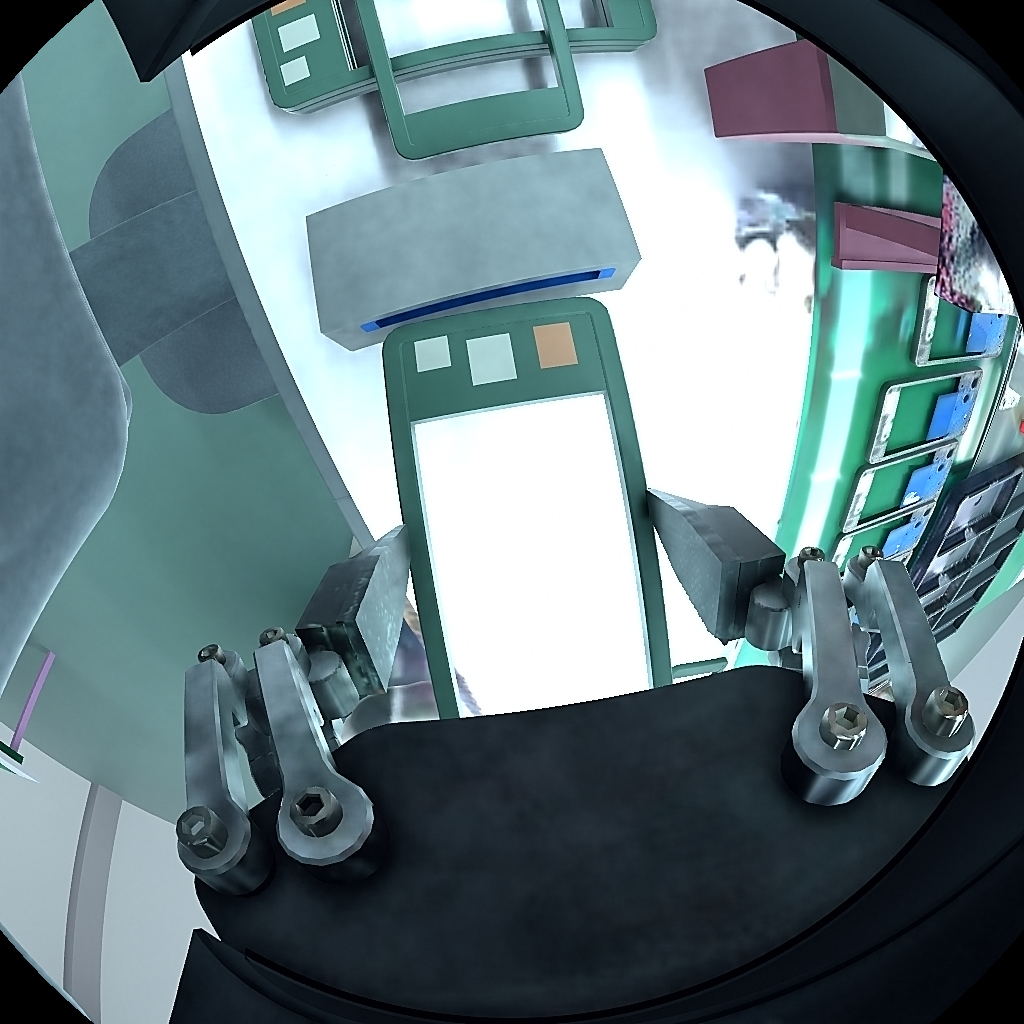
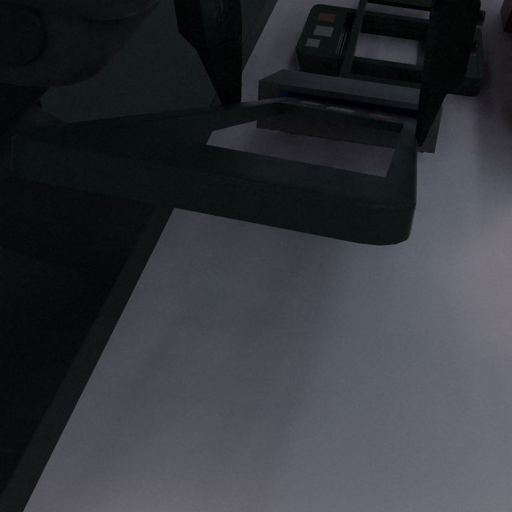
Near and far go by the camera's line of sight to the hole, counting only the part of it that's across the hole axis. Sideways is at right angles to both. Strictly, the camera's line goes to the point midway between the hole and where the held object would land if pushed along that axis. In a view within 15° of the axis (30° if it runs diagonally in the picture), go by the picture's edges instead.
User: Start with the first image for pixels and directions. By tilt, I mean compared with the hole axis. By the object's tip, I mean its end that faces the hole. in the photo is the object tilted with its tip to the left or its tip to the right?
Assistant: right
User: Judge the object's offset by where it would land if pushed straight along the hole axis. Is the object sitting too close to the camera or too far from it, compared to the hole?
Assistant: Too far
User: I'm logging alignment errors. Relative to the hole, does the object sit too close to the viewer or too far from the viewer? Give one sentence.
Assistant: It sits too far from the viewer.
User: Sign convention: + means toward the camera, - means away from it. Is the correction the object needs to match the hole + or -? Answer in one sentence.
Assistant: The correction is +.
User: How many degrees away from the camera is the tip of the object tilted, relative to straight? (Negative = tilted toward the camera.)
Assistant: 9°
